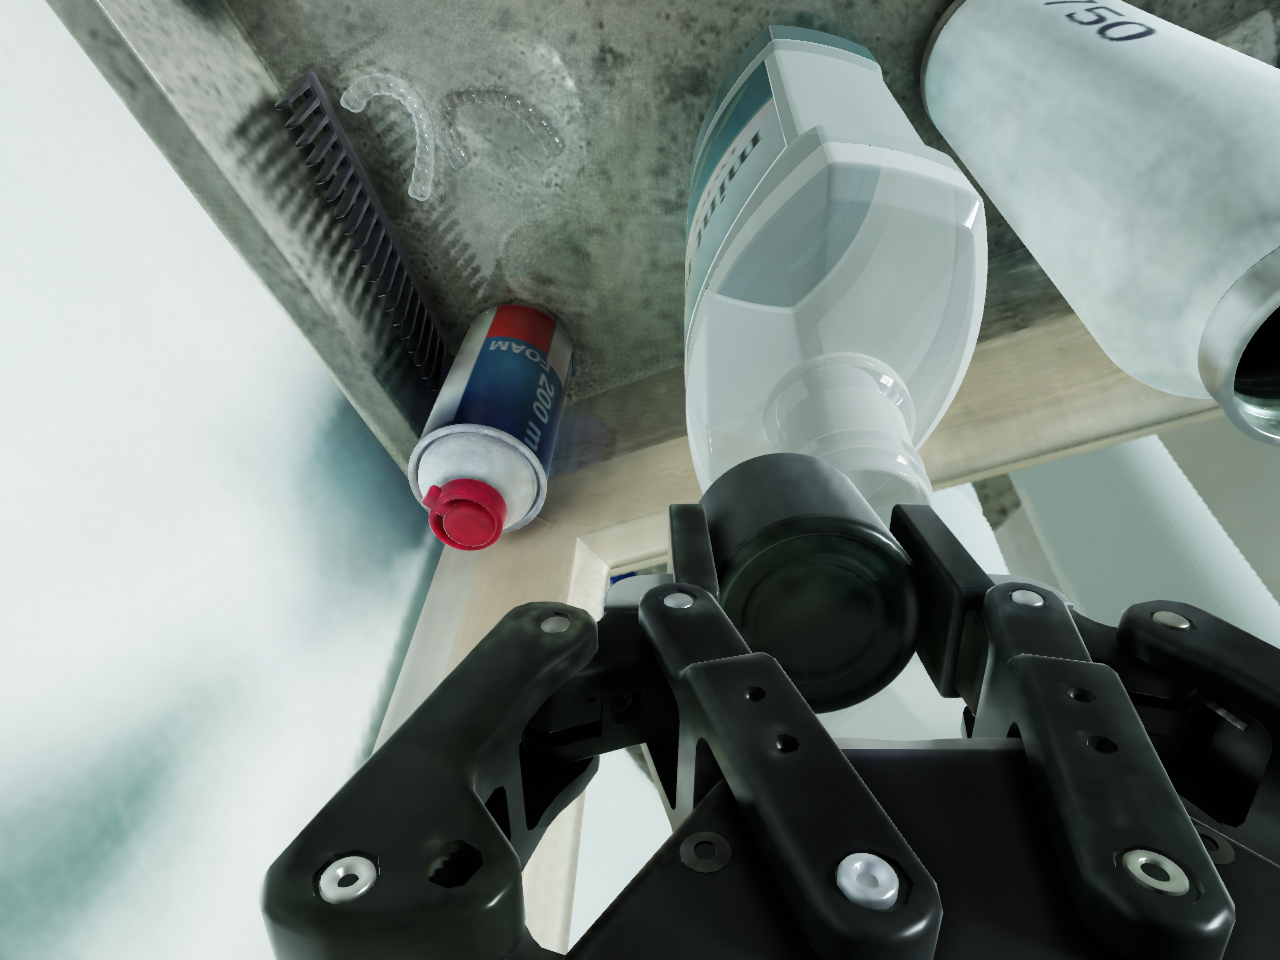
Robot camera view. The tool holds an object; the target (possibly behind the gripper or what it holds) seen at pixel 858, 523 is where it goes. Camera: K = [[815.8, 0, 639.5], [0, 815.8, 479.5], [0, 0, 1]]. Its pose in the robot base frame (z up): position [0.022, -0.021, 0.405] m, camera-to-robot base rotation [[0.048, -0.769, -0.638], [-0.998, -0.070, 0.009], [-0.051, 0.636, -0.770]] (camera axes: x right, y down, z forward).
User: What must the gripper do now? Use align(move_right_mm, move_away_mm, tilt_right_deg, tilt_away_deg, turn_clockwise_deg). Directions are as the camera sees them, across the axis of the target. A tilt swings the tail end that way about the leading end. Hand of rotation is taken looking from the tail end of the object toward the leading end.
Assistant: align(18.7, 7.1, -8, 20, 0)
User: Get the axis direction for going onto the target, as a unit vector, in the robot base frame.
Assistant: [0.00, 0.00, -1.00]
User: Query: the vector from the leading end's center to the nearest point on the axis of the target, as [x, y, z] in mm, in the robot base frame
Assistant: [-1.1, -19.9, 0.0]
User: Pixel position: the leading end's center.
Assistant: [778, 537]
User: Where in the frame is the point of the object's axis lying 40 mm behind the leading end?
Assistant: [814, 619]
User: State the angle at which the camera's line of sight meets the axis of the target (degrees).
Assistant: 44°
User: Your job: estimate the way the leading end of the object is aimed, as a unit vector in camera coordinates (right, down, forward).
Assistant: [-0.01, -0.31, 0.95]
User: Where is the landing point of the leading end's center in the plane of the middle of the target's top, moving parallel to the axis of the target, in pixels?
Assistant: [775, 514]
